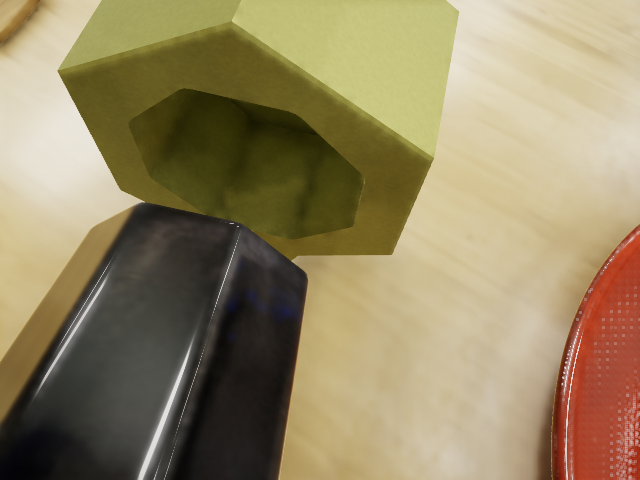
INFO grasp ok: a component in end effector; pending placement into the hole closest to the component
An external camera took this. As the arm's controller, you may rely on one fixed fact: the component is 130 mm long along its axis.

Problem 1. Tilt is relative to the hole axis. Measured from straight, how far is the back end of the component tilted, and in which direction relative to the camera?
6.8°, toward the camera
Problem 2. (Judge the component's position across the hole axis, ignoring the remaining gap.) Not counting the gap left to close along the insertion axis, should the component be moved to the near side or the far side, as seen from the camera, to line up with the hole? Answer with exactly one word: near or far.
near
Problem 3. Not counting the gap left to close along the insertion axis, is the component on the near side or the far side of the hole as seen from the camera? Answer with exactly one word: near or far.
far
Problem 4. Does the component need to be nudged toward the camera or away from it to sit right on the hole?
Toward it
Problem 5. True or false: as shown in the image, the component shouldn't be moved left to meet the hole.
True
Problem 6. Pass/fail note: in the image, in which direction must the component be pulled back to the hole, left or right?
Right
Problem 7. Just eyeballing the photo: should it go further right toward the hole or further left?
It should go further right.
